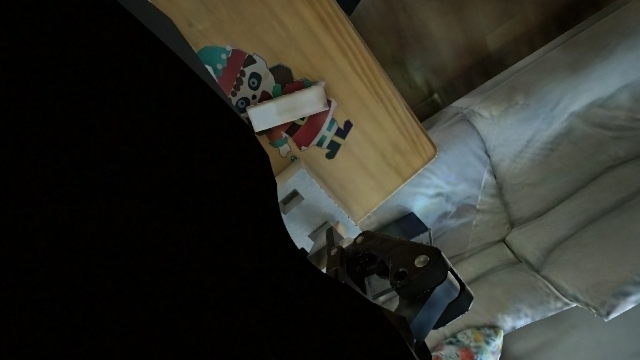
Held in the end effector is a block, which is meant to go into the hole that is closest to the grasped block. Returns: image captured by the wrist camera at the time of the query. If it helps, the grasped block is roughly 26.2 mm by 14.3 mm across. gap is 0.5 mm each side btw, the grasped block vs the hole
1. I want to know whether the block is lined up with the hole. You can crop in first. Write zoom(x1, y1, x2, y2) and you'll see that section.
zoom(270, 210, 390, 330)
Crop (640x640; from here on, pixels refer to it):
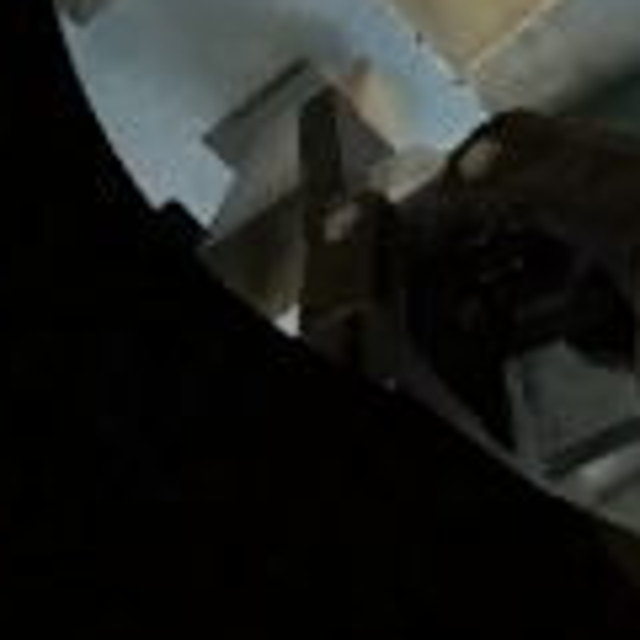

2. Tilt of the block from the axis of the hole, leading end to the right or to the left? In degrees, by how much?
11° right

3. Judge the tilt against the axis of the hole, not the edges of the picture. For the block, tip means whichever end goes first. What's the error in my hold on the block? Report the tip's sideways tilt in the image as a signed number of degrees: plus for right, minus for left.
11°

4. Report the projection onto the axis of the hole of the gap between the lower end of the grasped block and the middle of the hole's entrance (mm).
4.2

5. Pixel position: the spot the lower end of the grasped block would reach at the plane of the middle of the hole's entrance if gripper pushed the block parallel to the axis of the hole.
[331, 109]

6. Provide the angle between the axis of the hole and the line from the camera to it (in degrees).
33

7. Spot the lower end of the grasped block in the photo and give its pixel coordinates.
[335, 120]

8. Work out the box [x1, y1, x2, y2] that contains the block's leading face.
[261, 53, 409, 186]

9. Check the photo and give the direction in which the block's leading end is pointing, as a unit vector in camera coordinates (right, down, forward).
[0.14, -0.04, 0.99]

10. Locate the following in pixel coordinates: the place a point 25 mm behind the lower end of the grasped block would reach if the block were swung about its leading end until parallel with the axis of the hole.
[361, 195]

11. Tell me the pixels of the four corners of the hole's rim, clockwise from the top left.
[198, 139], [301, 55], [349, 102], [247, 184]

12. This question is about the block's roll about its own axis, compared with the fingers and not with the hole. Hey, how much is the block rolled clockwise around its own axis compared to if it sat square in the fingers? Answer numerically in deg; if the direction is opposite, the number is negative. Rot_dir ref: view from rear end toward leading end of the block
1

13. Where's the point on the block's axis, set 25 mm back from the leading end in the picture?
[322, 155]

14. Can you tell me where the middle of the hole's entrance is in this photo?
[274, 120]

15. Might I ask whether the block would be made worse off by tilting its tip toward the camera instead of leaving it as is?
No

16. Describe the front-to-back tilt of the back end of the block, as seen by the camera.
Leaning toward the camera

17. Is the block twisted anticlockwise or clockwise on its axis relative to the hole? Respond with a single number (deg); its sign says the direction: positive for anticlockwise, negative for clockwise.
-3
